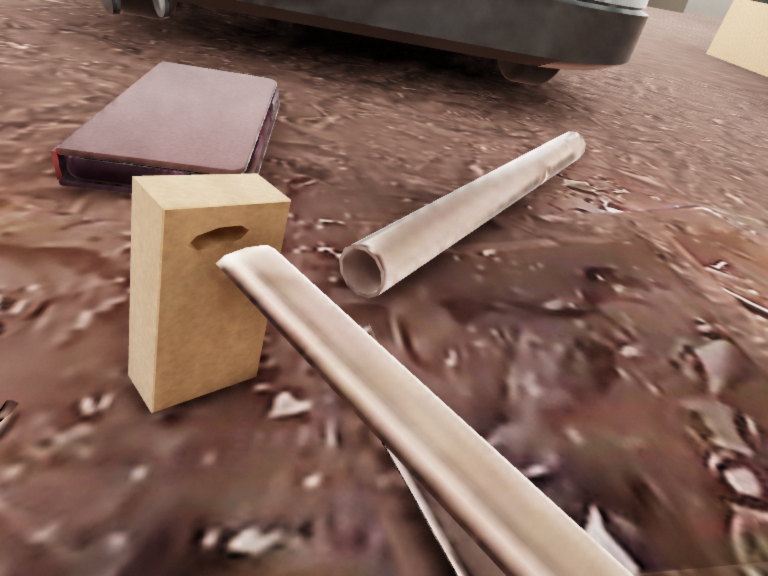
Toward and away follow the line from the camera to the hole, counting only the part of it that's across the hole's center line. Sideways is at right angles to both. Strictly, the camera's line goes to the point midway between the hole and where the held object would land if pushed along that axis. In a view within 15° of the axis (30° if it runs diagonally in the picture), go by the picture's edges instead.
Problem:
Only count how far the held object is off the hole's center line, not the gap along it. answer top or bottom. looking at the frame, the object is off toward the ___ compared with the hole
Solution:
top
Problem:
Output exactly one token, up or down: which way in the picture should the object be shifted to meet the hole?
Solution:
down
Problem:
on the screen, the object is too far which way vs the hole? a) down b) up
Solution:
b
